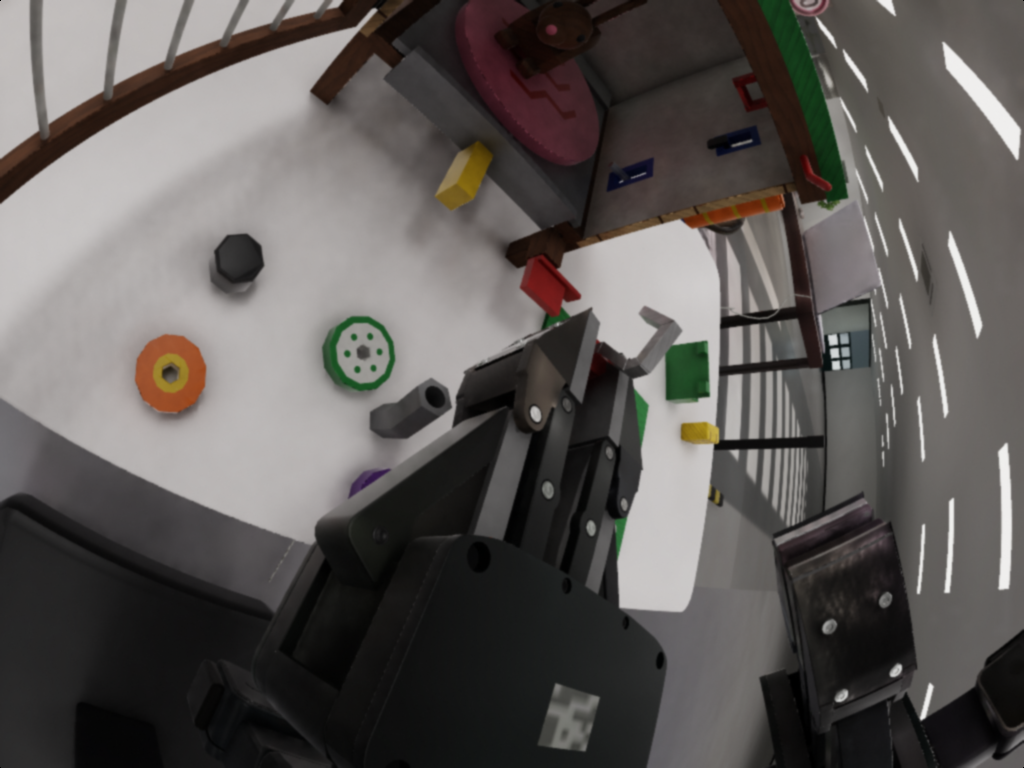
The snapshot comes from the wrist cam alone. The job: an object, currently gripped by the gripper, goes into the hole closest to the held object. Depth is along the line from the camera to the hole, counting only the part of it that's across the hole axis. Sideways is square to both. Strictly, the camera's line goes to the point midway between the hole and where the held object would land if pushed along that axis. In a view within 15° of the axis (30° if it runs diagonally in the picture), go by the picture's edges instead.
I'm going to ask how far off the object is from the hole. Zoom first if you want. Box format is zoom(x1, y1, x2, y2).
zoom(400, 350, 500, 450)
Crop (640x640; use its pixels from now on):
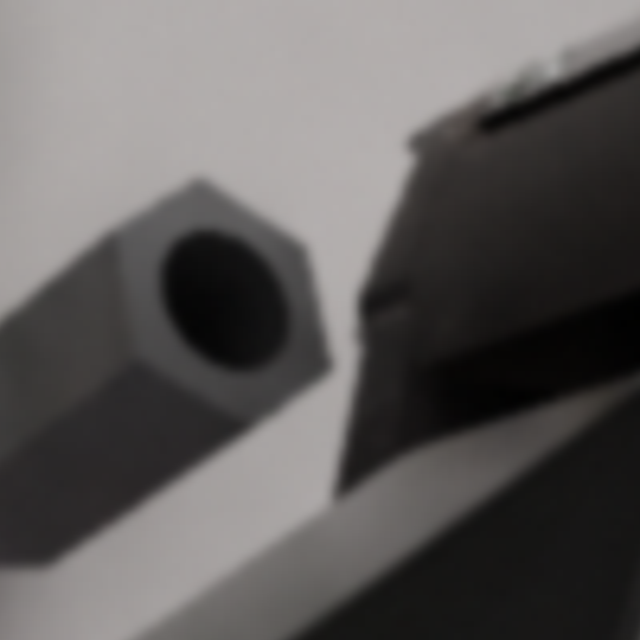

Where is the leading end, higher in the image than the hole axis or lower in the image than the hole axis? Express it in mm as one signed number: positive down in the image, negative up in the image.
+7.5

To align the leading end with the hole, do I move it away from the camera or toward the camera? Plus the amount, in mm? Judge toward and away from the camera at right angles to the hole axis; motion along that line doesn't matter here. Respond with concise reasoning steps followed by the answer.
Leading end at (365, 336), hole at (226, 300)
Gap along the axis ≈ 2.1 mm
Pushed straight in, it lands at (348, 348)
Its miss has a component of 72.4 px away from the camera
Scale that way ≈ 10.65 px/mm
Offset = 72.4 / 10.65 = 6.8 mm
Answer: Toward, 6.8 mm

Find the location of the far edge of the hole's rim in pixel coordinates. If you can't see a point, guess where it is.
(272, 268)

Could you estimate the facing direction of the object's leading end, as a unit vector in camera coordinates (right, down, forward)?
[-0.71, 0.25, 0.66]

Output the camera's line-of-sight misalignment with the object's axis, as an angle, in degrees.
41°
